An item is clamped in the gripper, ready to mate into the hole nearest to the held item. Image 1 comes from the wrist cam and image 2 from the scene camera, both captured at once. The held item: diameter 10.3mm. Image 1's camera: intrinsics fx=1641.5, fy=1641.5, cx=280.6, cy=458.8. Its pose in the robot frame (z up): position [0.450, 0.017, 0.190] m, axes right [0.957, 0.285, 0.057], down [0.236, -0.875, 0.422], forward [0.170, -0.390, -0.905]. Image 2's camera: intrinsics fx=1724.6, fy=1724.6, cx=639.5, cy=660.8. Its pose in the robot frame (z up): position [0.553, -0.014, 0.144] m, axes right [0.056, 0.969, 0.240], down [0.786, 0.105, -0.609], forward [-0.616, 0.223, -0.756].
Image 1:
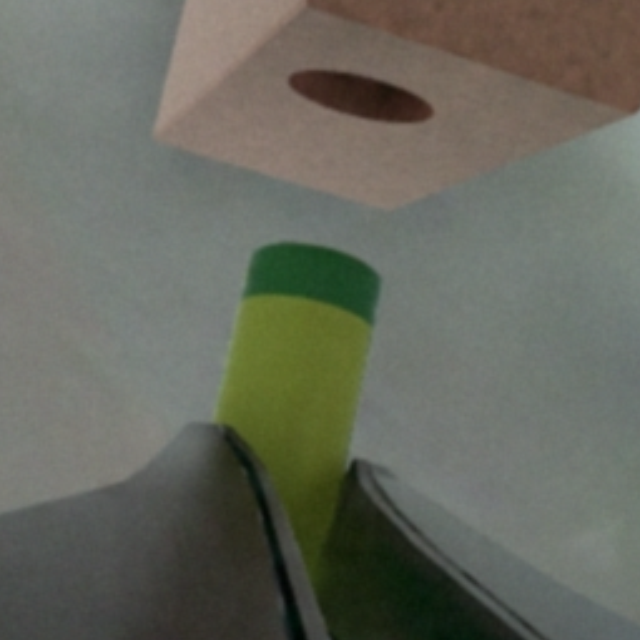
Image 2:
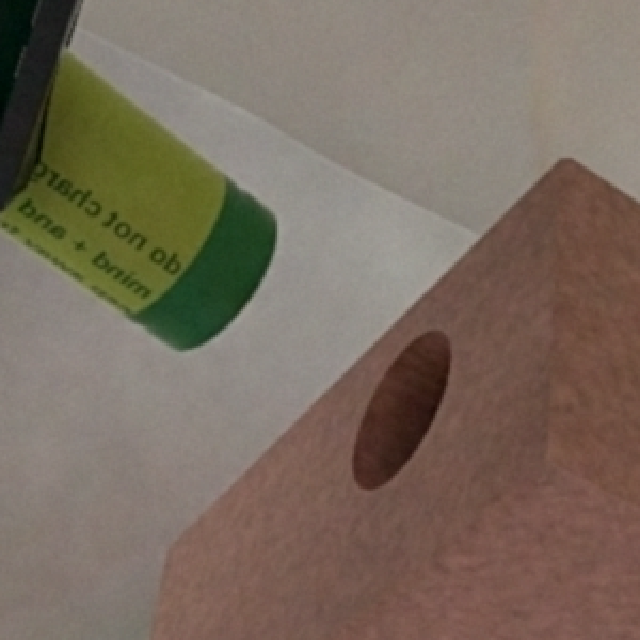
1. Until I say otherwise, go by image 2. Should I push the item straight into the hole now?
No. Swing the item's tail end 8° down in the image and 6° farther from the camera, pivoting on its leading end. Move the item 1.7 mm down in the image and 0.6 mm farther from the camera. Then push it straight in.
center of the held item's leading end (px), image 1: (319, 253)
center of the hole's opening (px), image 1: (360, 97)
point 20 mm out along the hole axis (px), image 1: (300, 351)
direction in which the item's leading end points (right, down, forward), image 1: [0.20, -0.95, 0.22]
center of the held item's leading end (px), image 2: (240, 294)
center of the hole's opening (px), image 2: (400, 409)
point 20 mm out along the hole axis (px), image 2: (113, 259)
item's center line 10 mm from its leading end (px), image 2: (101, 191)
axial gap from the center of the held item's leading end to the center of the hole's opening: 12.7 mm
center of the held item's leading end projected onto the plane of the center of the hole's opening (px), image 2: (415, 388)
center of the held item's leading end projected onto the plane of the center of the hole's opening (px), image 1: (358, 90)
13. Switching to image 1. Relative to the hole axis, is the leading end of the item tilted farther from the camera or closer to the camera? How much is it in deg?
farther, 10°
